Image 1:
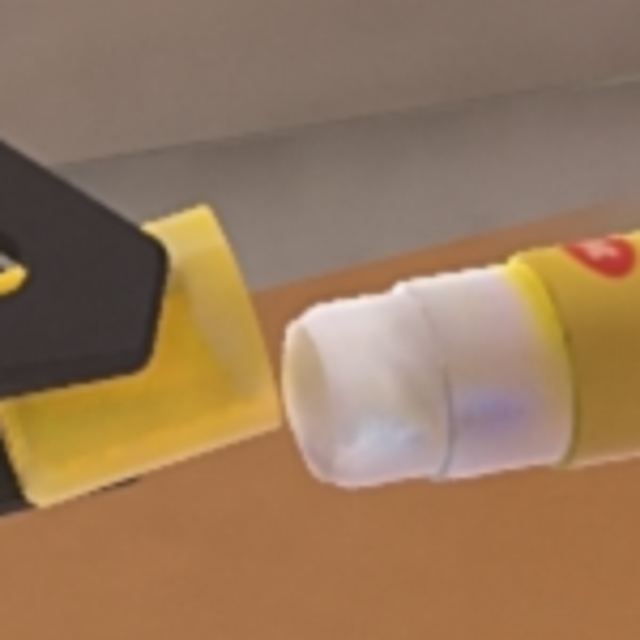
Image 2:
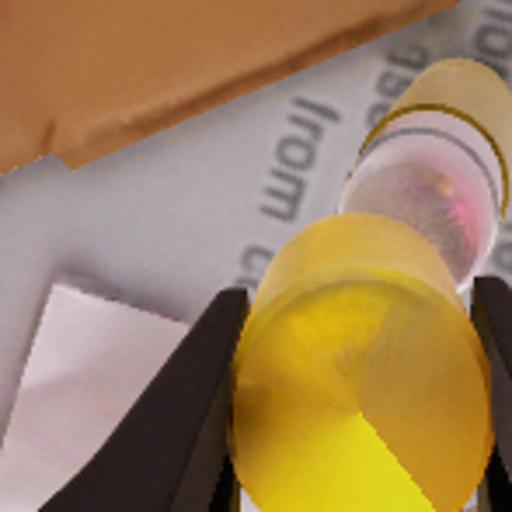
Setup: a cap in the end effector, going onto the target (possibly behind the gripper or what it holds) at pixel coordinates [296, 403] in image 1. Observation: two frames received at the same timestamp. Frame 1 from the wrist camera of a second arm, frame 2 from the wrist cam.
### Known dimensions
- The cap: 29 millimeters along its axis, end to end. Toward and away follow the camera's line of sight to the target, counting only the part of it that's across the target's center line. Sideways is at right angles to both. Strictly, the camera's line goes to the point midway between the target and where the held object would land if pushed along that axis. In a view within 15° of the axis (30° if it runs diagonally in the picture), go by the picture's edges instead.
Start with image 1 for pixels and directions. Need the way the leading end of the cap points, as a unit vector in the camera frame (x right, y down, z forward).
[0.95, -0.30, 0.10]
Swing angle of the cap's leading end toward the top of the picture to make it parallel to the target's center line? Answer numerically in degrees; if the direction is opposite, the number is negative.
-9
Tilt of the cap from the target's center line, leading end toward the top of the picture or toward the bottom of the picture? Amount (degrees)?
Up, 9 degrees
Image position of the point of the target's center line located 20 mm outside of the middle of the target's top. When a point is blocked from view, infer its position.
x=126, y=433
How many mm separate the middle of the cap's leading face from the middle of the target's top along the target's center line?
5.1 mm
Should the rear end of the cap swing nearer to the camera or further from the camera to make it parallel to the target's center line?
Nearer
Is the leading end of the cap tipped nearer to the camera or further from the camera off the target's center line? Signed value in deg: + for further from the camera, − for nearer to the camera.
-8
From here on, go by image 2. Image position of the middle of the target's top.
x=408, y=235
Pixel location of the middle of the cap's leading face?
x=357, y=319
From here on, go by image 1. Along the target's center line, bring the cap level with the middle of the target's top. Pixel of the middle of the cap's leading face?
x=284, y=308
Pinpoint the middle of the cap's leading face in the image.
x=240, y=315
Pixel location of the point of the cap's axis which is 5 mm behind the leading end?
x=198, y=329
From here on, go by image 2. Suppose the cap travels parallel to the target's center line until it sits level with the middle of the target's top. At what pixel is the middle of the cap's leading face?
x=364, y=304
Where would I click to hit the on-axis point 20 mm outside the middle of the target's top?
x=384, y=289
